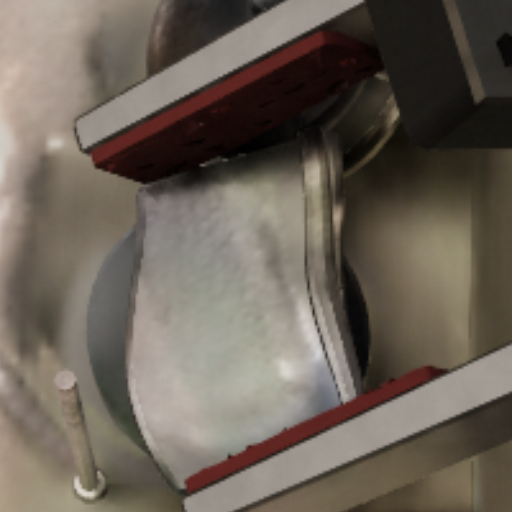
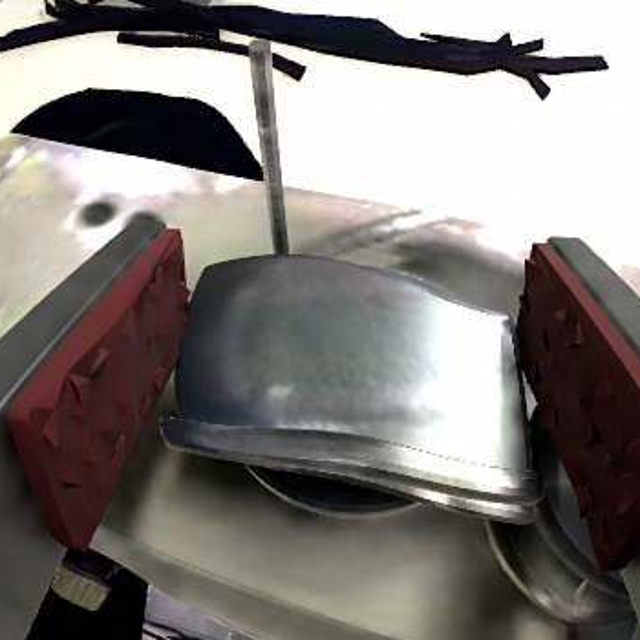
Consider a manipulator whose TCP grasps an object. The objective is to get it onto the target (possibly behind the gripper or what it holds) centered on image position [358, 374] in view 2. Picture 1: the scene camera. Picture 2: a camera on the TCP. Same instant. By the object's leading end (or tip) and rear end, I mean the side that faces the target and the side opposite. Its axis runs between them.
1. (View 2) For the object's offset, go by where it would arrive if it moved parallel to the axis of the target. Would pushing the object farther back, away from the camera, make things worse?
No
